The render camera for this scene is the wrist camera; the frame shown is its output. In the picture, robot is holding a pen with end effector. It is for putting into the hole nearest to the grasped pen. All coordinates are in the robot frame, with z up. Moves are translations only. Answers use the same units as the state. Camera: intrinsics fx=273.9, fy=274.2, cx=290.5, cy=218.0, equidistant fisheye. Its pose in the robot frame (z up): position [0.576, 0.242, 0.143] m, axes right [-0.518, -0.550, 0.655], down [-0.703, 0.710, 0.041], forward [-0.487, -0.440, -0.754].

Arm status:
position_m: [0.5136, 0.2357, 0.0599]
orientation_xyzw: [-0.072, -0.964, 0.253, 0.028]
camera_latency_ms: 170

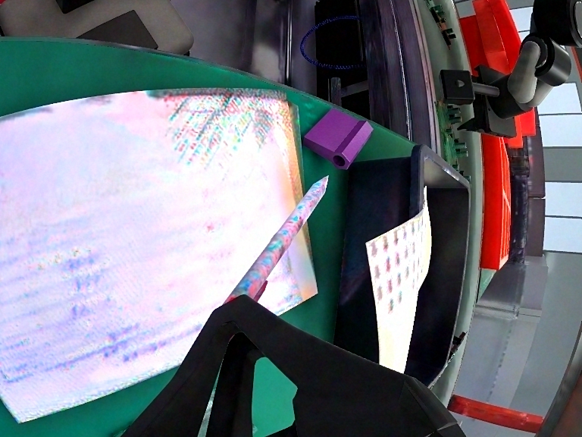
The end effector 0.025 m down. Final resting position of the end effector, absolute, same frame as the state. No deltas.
[0.5136, 0.2357, 0.0349]
